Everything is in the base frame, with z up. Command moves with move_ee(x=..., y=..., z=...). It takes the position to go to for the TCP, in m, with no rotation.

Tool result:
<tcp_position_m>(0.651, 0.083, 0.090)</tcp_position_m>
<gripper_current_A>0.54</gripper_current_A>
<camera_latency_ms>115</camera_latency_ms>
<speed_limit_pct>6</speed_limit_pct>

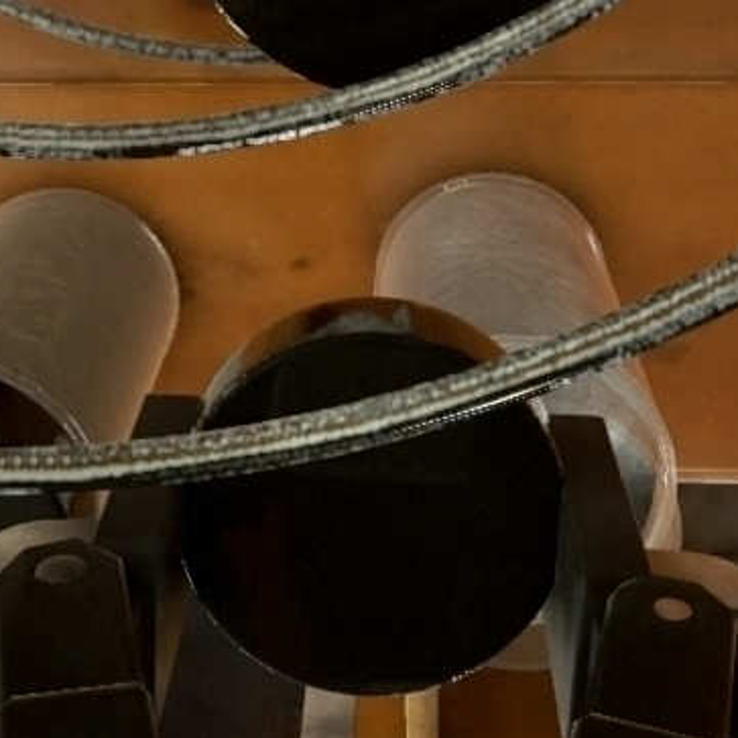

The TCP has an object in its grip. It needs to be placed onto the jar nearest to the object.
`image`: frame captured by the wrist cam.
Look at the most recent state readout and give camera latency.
115 ms
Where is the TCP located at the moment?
(0.651, 0.083, 0.090)
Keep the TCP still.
move_ee(x=0.651, y=0.083, z=0.090)
